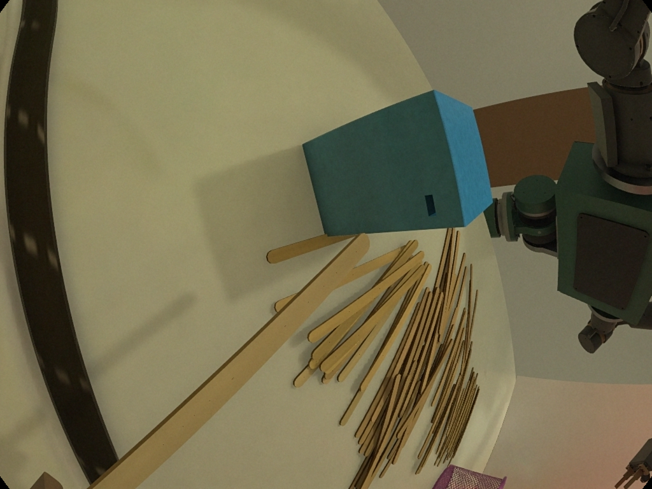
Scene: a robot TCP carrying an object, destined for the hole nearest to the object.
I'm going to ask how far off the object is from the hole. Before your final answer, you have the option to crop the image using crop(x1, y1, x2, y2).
crop(260, 140, 450, 330)
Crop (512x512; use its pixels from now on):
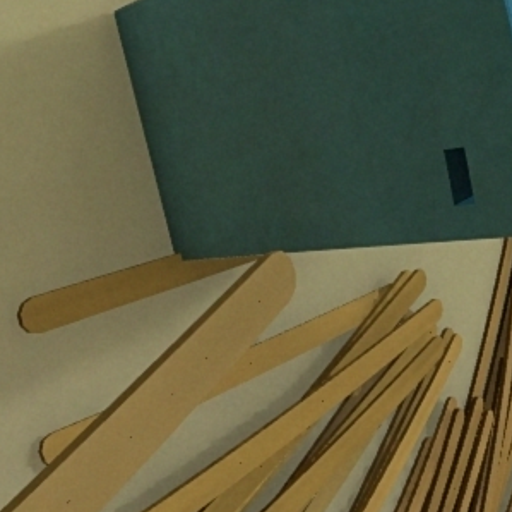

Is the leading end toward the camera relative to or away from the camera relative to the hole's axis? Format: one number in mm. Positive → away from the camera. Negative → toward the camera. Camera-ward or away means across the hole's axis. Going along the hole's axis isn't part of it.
+9.3

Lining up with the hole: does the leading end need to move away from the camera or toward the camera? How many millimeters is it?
Toward, 9.3 mm

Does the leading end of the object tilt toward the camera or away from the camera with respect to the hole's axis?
Away

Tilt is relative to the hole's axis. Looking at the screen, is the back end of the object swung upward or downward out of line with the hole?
downward

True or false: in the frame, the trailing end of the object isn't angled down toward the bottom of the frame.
False

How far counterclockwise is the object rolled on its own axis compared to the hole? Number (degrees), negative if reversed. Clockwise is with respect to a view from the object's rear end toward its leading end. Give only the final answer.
-1

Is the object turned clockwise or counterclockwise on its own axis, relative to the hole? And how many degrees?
Clockwise, 1°

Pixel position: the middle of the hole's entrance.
(459, 176)

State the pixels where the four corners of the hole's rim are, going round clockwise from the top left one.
(443, 149), (464, 146), (475, 203), (454, 206)

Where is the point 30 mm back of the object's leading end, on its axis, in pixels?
(118, 444)

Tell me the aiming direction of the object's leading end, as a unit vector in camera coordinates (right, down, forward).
[0.56, -0.50, 0.66]

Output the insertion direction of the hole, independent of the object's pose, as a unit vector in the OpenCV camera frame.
[0.70, -0.30, 0.65]

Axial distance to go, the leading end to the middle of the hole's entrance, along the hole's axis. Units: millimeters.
27.7 mm

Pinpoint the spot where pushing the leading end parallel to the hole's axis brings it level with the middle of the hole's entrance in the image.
(407, 207)
